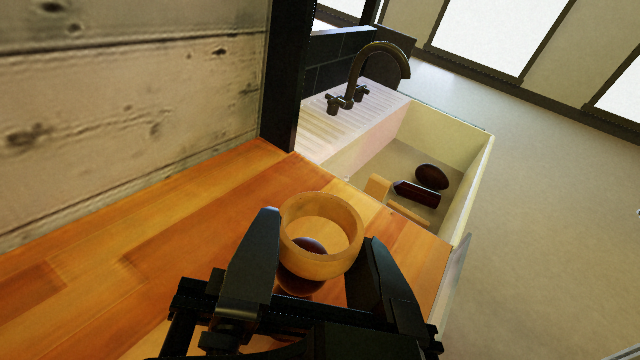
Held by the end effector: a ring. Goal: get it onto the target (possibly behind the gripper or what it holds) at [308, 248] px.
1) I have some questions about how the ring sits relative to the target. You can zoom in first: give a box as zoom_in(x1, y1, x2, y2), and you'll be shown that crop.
zoom_in(280, 190, 400, 310)
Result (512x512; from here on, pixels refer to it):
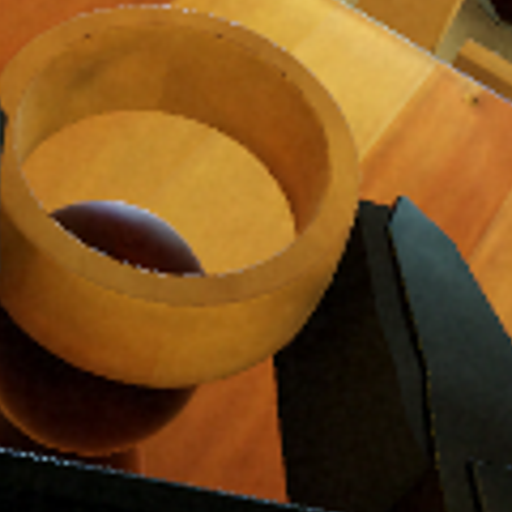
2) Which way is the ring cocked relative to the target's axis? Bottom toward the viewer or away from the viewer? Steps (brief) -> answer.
If it were straight, the ring would be seen about 40° from end-on
It's seen about 37° from end-on
Its top leans 40 - 37 = 3° toward the viewer, so its bottom points away from the viewer
Final answer: Away
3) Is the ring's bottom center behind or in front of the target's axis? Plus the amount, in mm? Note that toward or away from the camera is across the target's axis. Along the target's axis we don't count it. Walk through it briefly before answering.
Bottom at [152, 223], target at [120, 247]
Gap along the axis ≈ 10.2 mm
Pushed straight on, it lands at [134, 276]
Its miss has a component of 22.2 px toward the viewer
Scale that way ≈ 6.75 px/mm
Offset = 22.2 / 6.75 = 3.3 mm
Final answer: In front, 3.3 mm
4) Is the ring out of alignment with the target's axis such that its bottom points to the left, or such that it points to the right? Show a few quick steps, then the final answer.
Bottom at [152, 223]
10 mm back along its center line: [166, 169]
If it were straight, that would be at [171, 167]
The difference has a component of 4.5 px to the left
At about 9.14 px/mm, that's 4.5 / 9.14 = 0.5 mm
Its top leans asin(0.5 / 10) = 3° that way, so its bottom points to the right
Final answer: Right
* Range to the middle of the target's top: 15.4 cm
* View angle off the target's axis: 38 deg
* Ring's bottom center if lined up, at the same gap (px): [137, 195]
